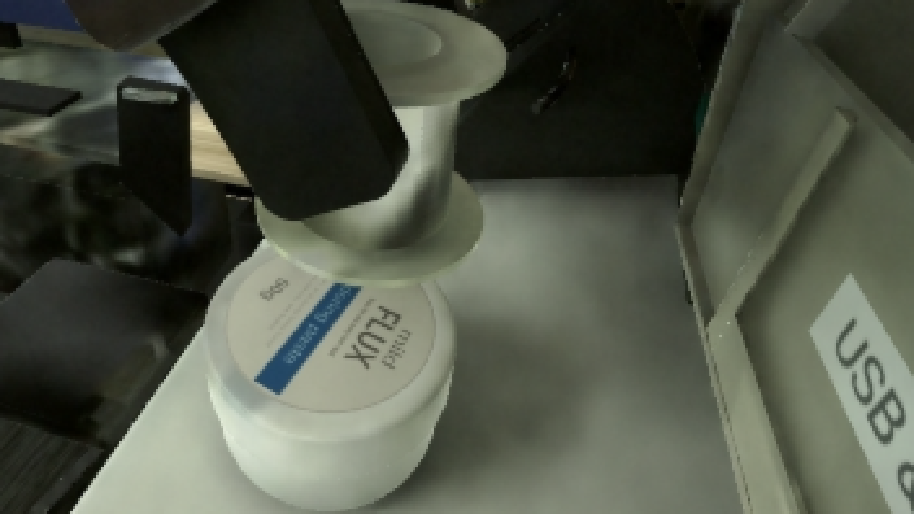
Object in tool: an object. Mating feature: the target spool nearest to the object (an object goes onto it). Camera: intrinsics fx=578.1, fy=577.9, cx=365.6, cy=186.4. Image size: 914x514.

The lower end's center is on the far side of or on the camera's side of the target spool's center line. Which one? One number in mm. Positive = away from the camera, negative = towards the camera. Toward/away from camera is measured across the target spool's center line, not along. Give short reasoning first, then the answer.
Lower end at (368, 206), target spool at (330, 314)
Gap along the axis ≈ 30.2 mm
Pushed straight on, it lands at (365, 318)
Its miss has a component of 4.5 px towards the camera
Scale that way ≈ 3.37 px/mm
Offset = 4.5 / 3.37 = 1.3 mm
=> -1.3

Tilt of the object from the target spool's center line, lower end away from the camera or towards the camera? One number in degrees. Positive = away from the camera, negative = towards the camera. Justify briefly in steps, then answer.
Lower end at (368, 206)
30 mm back along its center line: (376, 54)
If it were straight, that would be at (373, 54)
The difference has a component of 0.6 px towards the camera
At about 2.25 px/mm, that's 0.6 / 2.25 = 0.3 mm
Its back end leans asin(0.3 / 30) = 1° that way, so its lower end points away from the camera
=> 1

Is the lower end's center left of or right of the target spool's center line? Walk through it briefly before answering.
Lower end at (368, 206), target spool at (330, 314)
Gap along the axis ≈ 30.2 mm
Pushed straight on, it lands at (365, 318)
Its miss has a component of 34.9 px right
Scale that way ≈ 4.56 px/mm
Offset = 34.9 / 4.56 = 7.7 mm
=> right
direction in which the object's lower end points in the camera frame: [-0.04, 0.83, 0.56]
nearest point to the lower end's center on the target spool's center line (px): (328, 201)
